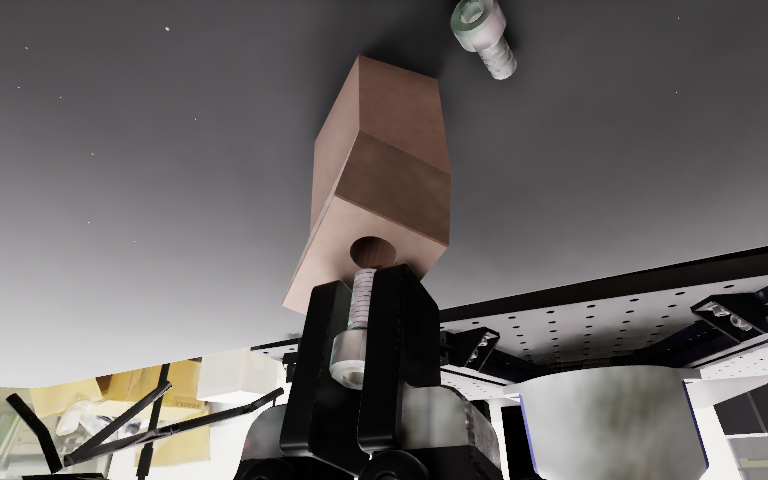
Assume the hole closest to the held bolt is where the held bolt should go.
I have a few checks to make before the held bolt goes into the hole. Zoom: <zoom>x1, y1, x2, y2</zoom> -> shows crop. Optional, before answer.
<zoom>280, 210, 510, 440</zoom>
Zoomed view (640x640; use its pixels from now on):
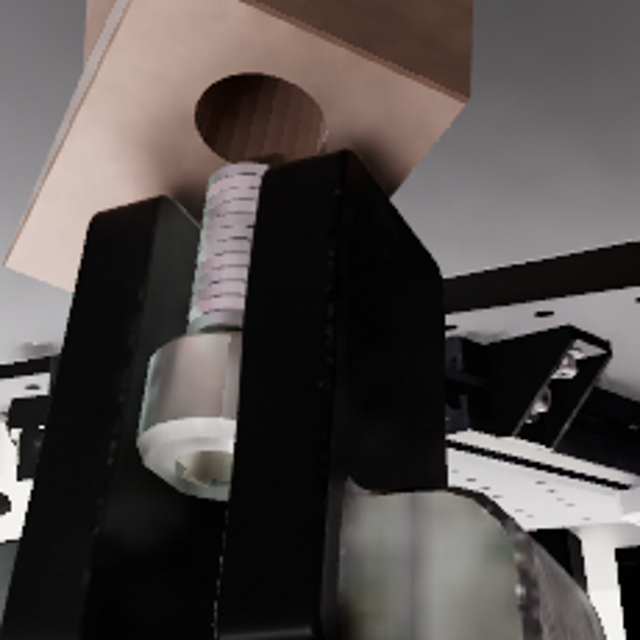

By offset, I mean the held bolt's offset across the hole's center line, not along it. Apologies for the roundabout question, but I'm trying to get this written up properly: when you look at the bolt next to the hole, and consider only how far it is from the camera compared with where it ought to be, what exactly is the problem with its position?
It's too far from the camera

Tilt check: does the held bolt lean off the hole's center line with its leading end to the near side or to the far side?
near side

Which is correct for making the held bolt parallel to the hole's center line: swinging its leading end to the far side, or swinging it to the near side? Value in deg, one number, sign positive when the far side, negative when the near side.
+7

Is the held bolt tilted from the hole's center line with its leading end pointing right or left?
left

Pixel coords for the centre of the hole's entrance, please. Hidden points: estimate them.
(260, 124)

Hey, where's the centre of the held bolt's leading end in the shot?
(252, 190)

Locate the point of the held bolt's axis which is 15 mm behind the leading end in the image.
(234, 347)

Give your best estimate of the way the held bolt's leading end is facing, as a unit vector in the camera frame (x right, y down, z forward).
[0.07, -0.75, 0.66]

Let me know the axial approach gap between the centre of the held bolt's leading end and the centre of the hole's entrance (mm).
1.0

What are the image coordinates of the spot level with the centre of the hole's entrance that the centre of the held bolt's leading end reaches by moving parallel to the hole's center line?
(254, 181)
